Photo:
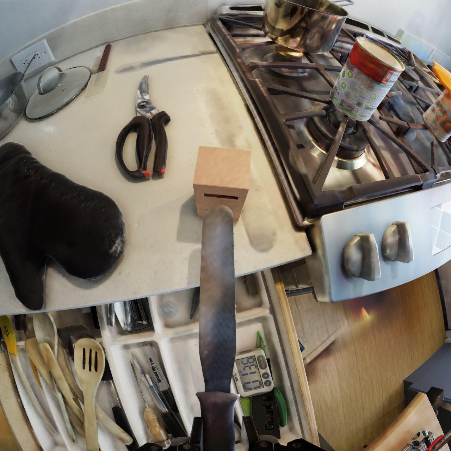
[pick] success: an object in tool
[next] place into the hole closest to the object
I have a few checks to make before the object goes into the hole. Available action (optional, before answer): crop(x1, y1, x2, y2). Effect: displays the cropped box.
crop(140, 170, 280, 310)
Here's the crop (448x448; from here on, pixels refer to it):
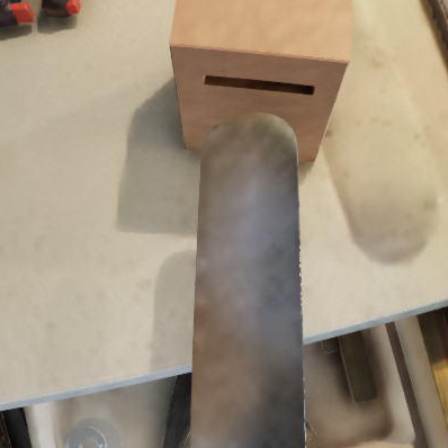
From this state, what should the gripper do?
Tilt the object's rear end 5° to the left and 8° away from the viewer, pivoting on its leading end. Twist it 15° clockwise, as seen from its rear end. Move the object 0.002 m to the right and 0.003 m away from the viewer. Then slide it straight in.
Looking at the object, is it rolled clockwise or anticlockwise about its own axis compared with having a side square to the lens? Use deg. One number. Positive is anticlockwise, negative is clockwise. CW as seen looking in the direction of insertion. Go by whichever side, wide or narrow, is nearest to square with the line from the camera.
13
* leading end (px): (248, 114)
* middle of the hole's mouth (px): (258, 84)
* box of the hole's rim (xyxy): [202, 74, 315, 95]
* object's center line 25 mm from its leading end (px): (248, 197)
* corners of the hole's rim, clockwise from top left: (202, 74), (315, 85), (313, 95), (203, 84)
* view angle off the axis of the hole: 64°
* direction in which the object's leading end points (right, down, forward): [-0.02, -0.90, 0.43]
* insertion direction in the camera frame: [0.08, -0.95, 0.31]
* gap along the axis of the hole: 0.010 m
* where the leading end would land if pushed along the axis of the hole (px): (251, 80)
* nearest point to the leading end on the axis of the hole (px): (255, 118)
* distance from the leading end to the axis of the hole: 0.003 m
